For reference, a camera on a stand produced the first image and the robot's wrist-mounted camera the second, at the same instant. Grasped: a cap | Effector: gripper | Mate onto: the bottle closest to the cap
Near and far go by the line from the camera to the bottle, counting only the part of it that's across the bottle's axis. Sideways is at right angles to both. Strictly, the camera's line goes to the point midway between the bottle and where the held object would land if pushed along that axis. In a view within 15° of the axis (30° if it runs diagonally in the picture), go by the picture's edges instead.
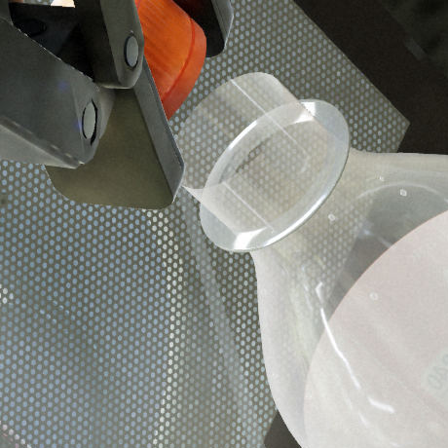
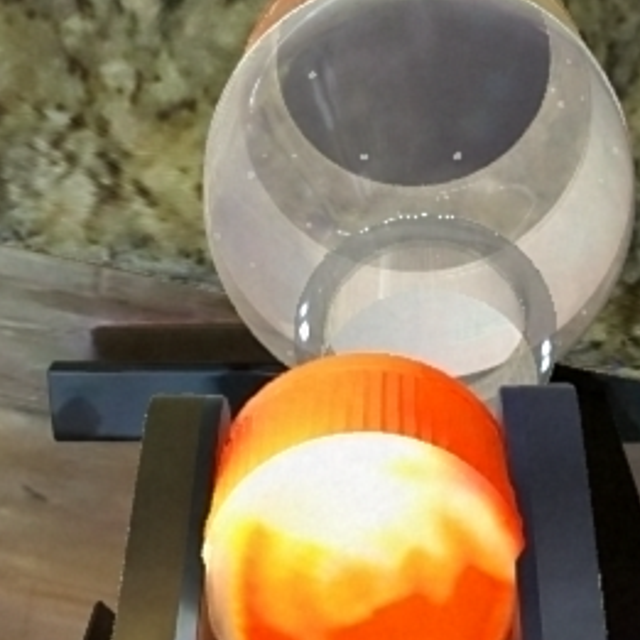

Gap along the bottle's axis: 34.6 mm
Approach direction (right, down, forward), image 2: [-0.02, -0.35, 0.94]
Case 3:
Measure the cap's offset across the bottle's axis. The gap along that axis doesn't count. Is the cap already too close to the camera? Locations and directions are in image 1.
Yes
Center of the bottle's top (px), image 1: [270, 171]
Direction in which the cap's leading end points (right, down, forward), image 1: [0.66, 0.55, 0.51]
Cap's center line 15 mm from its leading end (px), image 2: [365, 575]
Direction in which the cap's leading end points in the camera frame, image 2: [-0.05, -0.31, 0.95]
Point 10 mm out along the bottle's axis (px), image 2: [427, 378]
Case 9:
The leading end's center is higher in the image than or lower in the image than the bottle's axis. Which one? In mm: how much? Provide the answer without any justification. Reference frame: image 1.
Lower, 5.1 mm
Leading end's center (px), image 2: [365, 490]
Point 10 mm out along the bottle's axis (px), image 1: [237, 140]
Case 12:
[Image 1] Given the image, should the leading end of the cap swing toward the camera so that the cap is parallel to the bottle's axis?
No
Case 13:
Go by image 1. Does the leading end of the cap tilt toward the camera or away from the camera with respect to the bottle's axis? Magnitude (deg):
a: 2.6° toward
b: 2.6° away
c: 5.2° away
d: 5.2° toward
a
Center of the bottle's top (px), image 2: [426, 341]
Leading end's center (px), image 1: [139, 88]
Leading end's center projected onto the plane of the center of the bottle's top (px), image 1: [260, 201]
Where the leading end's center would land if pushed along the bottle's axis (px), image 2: [372, 340]
